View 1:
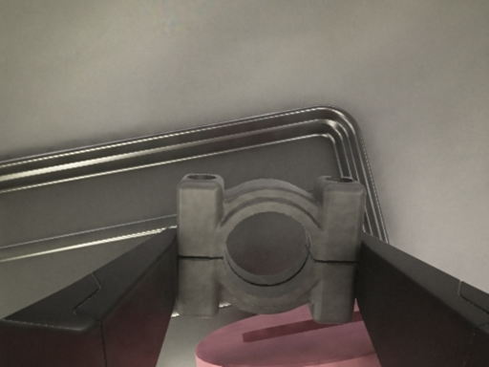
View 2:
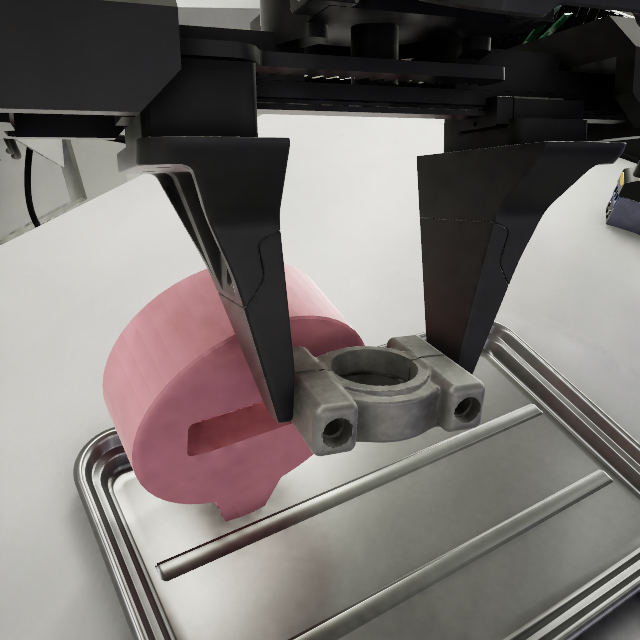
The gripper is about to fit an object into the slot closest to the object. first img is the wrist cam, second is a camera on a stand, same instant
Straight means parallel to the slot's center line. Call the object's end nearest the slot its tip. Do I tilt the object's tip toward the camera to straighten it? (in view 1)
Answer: Yes.

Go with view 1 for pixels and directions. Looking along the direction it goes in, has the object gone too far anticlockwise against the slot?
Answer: No

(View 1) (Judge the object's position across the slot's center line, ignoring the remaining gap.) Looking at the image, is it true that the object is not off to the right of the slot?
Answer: Yes

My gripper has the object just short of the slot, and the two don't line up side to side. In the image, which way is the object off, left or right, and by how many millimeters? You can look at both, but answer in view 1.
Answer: Left, 14.0 mm

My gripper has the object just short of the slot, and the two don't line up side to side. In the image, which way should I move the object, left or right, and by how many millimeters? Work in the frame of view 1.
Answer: Right, 14.0 mm

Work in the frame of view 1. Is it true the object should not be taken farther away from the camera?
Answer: No

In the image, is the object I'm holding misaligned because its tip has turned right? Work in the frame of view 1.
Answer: No
